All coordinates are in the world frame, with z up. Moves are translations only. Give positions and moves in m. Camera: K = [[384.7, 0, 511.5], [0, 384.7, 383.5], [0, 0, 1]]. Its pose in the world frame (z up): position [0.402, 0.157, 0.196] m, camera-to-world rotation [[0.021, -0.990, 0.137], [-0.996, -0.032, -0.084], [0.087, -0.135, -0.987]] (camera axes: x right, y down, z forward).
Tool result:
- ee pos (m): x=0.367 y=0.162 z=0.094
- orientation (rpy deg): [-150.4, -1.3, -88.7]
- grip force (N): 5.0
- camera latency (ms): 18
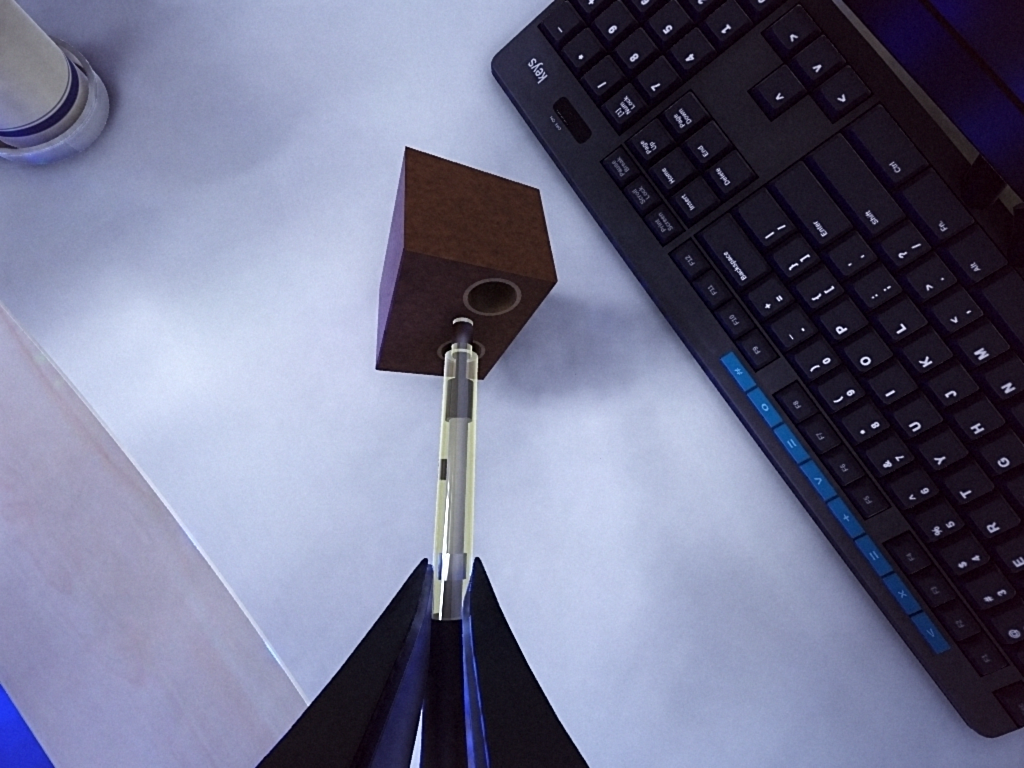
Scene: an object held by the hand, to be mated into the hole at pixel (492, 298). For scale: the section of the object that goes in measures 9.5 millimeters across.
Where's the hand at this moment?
x=0.367 y=0.162 z=0.094

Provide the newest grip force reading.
5.0 N

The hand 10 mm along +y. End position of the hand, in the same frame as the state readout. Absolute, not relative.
x=0.367 y=0.172 z=0.094

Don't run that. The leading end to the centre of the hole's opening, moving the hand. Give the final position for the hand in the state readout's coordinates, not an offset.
x=0.372 y=0.153 z=0.102
